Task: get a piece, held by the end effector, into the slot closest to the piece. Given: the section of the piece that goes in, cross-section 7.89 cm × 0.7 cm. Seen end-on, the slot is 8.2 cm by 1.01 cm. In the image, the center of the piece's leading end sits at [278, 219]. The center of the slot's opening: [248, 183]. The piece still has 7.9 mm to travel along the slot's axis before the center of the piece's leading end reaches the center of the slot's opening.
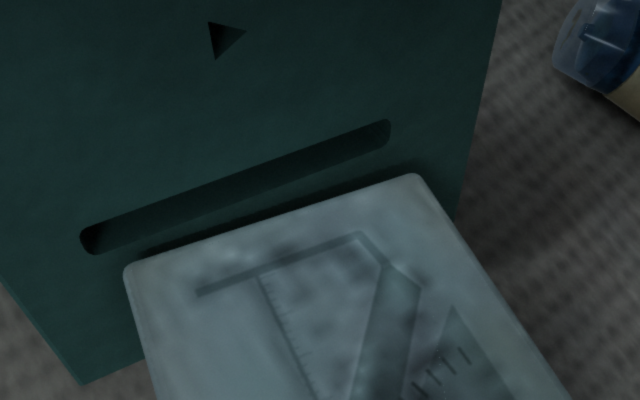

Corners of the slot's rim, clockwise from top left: [74, 231], [391, 116], [389, 144], [89, 258]
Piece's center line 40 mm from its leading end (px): [345, 361]
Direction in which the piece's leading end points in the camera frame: [-0.39, -0.74, 0.54]
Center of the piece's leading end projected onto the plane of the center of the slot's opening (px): [266, 198]
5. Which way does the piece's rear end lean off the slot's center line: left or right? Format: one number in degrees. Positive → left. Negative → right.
+5
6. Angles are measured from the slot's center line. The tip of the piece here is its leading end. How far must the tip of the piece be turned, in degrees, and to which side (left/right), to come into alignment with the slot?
5 degrees, left
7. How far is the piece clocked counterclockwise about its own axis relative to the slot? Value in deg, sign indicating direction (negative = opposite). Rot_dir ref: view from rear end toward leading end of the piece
-1
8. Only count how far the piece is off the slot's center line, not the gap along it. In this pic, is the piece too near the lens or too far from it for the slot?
Too far
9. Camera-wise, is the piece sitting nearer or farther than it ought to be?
farther
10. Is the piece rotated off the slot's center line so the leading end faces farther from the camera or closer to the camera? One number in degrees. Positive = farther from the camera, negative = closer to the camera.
-5
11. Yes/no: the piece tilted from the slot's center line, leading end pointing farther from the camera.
No
